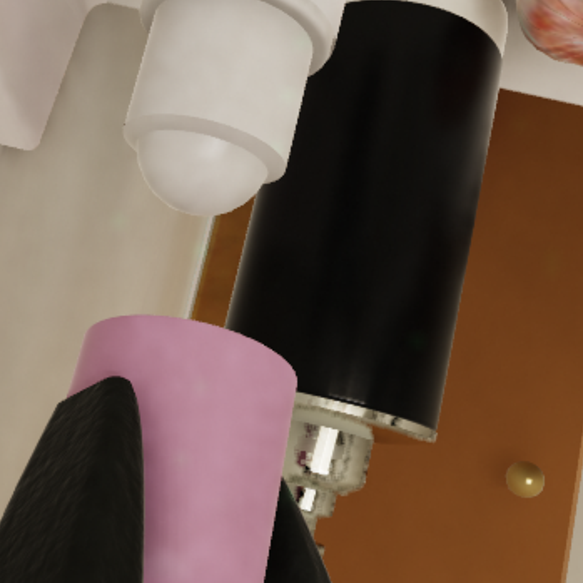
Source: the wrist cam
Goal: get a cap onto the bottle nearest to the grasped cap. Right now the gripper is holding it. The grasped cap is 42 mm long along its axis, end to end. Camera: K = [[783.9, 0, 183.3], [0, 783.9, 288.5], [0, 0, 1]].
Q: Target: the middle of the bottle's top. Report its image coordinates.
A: [188, 211]
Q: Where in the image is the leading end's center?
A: [189, 362]
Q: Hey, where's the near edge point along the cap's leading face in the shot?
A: [202, 321]
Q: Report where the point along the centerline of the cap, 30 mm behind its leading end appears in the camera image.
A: [149, 542]
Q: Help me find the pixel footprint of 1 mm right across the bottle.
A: 5.6
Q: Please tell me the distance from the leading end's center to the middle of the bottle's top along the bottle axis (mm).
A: 26.7 mm
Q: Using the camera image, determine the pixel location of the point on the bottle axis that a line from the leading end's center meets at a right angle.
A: [152, 355]
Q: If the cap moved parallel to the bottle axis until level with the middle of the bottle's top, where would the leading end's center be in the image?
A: [225, 215]
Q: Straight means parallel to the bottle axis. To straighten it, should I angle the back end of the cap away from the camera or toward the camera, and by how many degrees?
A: Away from the camera, 15.1 degrees
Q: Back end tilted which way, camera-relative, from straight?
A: Toward the camera.
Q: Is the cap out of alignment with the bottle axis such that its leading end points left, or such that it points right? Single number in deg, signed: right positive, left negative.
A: -0.7
